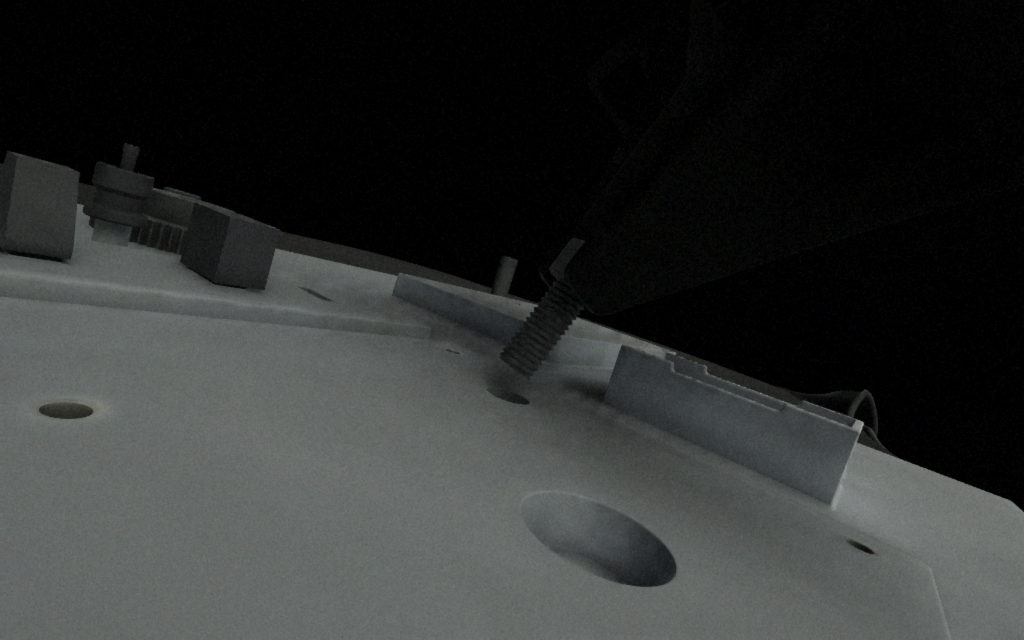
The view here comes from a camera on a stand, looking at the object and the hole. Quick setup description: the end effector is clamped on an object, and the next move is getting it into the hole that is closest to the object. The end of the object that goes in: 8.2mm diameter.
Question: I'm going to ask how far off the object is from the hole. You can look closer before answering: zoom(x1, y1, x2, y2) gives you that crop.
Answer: zoom(420, 240, 610, 430)
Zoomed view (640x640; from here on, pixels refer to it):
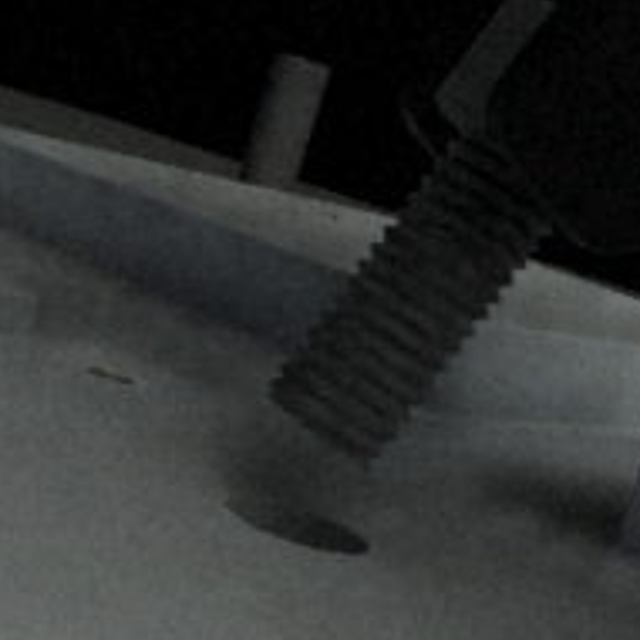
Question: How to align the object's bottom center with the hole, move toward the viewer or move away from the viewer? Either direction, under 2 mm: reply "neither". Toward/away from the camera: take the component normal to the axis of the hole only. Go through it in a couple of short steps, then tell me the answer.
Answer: Bottom at [316, 430], hole at [296, 522]
Gap along the axis ≈ 5.7 mm
Pushed straight in, it lands at [288, 520]
Its miss has a component of 0.1 px away from the viewer
Scale that way ≈ 3.93 px/mm
Offset = 0.1 / 3.93 = 0.0 mm
So: neither
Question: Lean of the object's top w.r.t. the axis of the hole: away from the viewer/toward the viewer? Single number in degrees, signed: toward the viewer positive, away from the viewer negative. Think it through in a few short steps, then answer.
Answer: If it were straight, the object would be seen about 80° from end-on
It's seen about 86° from end-on
Its top leans 86 - 80 = 6° away from the viewer, so its bottom points toward the viewer
So: -6
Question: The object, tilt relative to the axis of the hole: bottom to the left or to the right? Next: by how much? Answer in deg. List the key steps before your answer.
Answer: Bottom at [316, 430]
10 mm back along its center line: [417, 296]
If it were straight, that would be at [367, 271]
The difference has a component of 56.2 px to the right
At about 16.85 px/mm, that's 56.2 / 16.85 = 3.3 mm
Its top leans asin(3.3 / 10) = 19° that way, so its bottom points to the left
So: 19 deg left
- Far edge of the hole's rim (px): [301, 506]
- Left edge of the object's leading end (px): [261, 388]
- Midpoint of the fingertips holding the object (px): [496, 190]
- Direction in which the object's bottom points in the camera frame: [-0.60, 0.80, -0.01]
